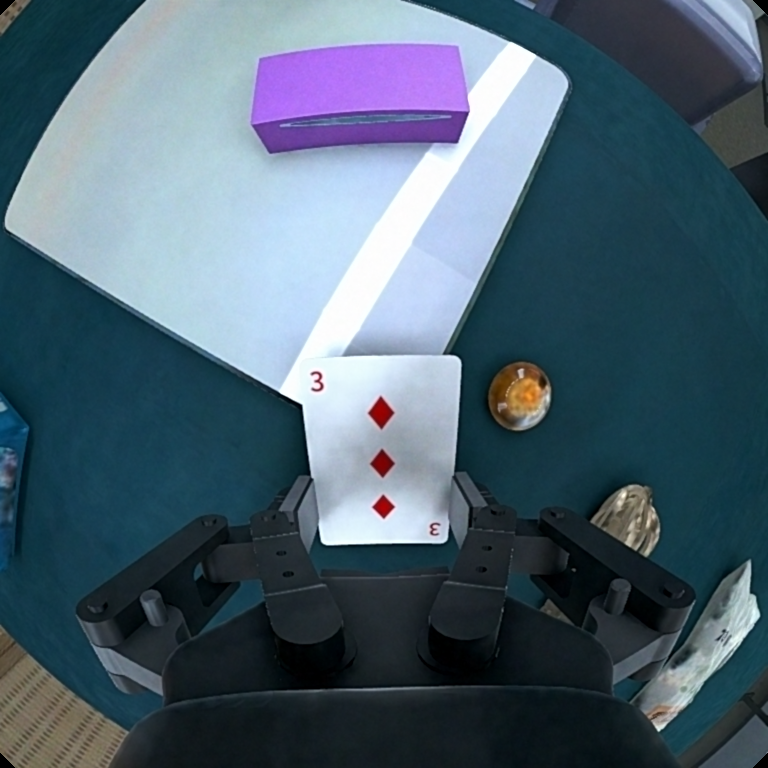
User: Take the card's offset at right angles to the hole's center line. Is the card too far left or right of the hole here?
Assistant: right

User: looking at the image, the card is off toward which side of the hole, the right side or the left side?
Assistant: the right side

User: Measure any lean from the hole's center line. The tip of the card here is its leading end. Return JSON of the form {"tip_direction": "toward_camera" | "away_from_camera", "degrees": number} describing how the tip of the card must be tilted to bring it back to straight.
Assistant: {"tip_direction": "away_from_camera", "degrees": 14}

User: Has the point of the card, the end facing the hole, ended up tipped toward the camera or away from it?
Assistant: Toward the camera

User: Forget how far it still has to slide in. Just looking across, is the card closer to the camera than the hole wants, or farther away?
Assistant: closer
